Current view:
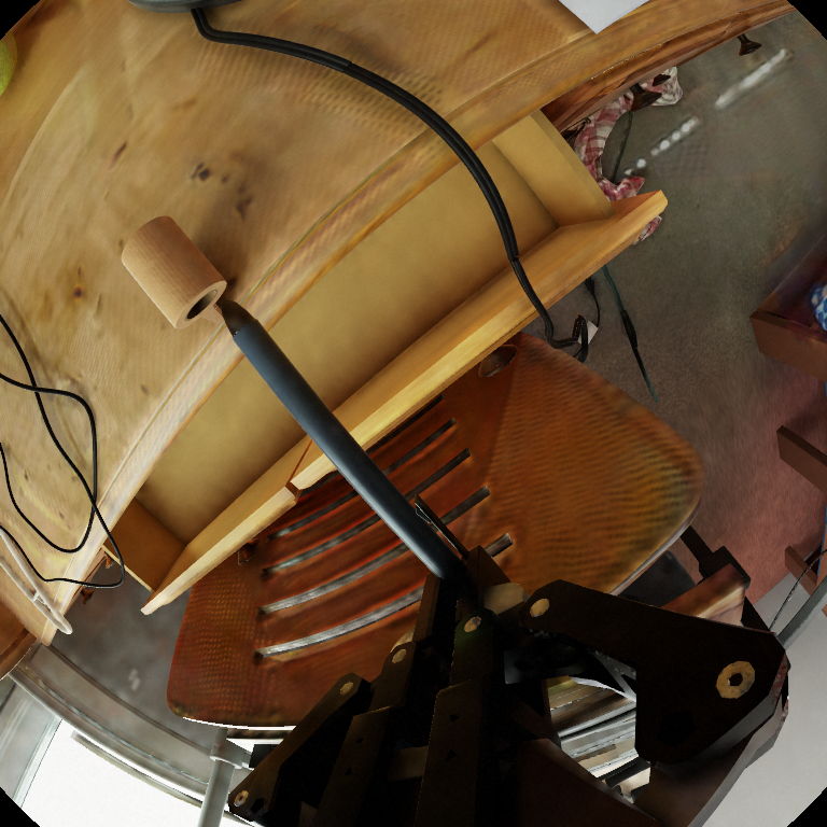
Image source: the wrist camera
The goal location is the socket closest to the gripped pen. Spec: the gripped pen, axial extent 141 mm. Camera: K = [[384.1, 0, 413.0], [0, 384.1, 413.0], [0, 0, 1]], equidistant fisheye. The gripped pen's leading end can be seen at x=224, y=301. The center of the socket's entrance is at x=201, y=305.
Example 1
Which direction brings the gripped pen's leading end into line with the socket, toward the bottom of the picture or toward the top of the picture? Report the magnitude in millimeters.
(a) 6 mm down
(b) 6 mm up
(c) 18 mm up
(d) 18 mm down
a
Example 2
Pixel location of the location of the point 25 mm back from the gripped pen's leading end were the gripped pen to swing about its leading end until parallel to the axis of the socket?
x=274, y=356
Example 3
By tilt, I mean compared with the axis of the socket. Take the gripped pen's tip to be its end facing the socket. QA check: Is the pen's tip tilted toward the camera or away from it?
The tip is tilted 9° away from the camera.
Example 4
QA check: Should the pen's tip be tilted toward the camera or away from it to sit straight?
The tip should be tilted 9° toward the camera.
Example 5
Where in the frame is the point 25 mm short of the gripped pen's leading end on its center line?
x=268, y=359
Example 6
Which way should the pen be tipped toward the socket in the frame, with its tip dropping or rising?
dropping
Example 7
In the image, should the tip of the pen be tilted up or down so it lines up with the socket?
down
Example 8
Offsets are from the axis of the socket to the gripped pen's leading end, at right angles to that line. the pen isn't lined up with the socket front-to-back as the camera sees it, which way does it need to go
forward, toward the camera
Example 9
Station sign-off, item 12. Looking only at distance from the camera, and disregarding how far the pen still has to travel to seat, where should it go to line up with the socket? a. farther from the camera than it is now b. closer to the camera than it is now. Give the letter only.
b
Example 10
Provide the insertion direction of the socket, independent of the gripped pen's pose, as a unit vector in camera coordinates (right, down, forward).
[-0.64, -0.71, -0.30]
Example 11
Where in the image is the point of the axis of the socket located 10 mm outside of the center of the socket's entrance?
x=221, y=328
